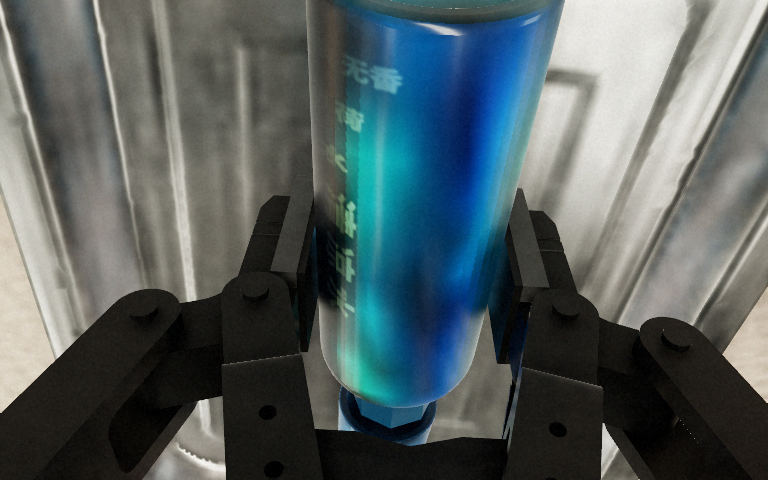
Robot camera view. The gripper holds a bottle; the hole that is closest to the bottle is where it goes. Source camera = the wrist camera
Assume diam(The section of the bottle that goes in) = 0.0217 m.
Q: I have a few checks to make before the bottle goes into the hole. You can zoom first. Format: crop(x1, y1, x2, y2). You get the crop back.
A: crop(200, 90, 590, 480)
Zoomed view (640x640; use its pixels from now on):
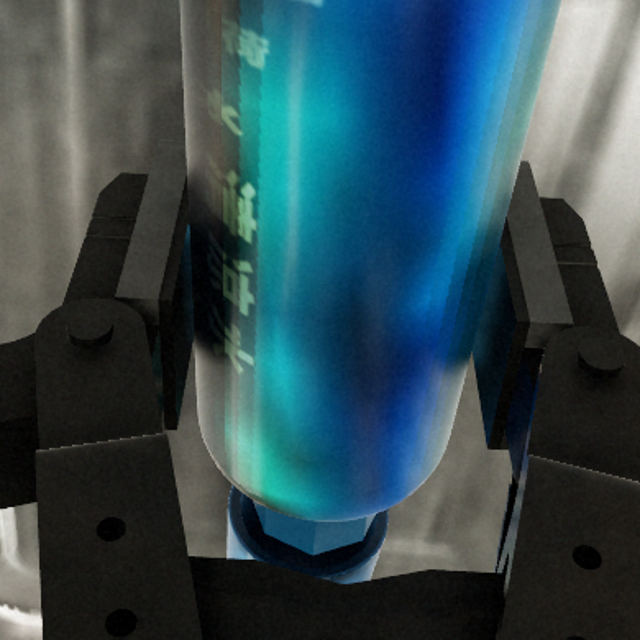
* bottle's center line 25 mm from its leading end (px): (324, 409)
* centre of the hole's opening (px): (308, 507)
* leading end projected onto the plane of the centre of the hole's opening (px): (311, 515)
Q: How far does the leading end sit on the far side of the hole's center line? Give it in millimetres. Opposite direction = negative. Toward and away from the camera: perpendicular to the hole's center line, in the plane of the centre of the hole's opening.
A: -1.6
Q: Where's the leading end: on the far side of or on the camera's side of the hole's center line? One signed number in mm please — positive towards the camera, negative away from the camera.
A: +1.6
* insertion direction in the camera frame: [-0.11, 0.77, 0.63]
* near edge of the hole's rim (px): (298, 566)
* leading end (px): (315, 493)
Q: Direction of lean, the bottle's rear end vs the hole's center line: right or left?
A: left
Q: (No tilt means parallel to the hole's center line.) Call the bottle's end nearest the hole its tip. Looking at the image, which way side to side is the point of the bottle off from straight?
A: Right
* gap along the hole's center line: 6.3 mm
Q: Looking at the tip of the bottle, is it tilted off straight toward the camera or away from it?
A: Away
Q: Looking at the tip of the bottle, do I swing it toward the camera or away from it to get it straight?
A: Toward
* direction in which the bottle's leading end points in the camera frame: [-0.05, 0.70, 0.72]
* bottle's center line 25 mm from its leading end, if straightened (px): (333, 396)
